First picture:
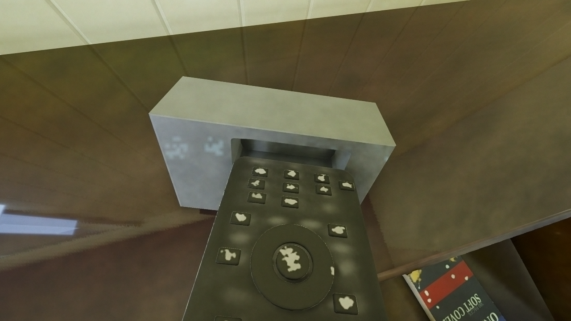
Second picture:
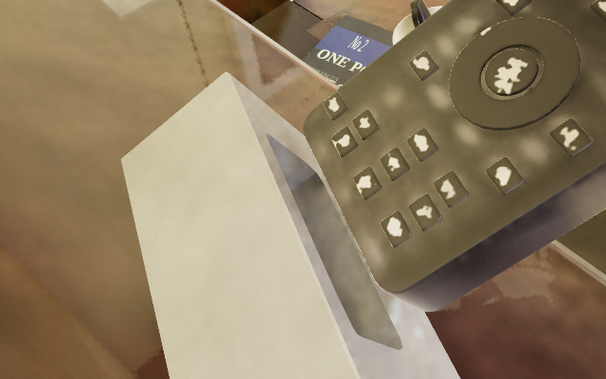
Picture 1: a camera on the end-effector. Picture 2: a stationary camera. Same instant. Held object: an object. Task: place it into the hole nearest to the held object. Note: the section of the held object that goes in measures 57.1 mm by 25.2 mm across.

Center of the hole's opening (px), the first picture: (288, 164)
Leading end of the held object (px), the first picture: (291, 178)
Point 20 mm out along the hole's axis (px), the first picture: (286, 194)
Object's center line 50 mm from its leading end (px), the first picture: (287, 282)
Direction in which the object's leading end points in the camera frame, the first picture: [0.05, -0.67, 0.74]
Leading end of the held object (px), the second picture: (356, 216)
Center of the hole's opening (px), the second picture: (332, 236)
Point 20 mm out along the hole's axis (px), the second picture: (398, 191)
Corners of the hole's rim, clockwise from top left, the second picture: (263, 130), (317, 171), (407, 353), (354, 334)
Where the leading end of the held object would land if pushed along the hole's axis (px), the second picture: (333, 232)
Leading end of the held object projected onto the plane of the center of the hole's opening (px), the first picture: (291, 167)
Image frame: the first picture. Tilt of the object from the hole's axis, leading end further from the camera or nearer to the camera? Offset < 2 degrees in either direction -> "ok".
ok
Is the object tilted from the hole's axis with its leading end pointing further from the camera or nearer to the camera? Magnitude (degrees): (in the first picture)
Further, 1 degree
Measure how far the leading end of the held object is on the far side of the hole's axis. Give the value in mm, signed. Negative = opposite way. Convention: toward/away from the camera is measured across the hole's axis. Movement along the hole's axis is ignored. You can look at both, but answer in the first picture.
+2.4
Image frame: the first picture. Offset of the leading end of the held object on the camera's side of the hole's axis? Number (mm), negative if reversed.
-2.4
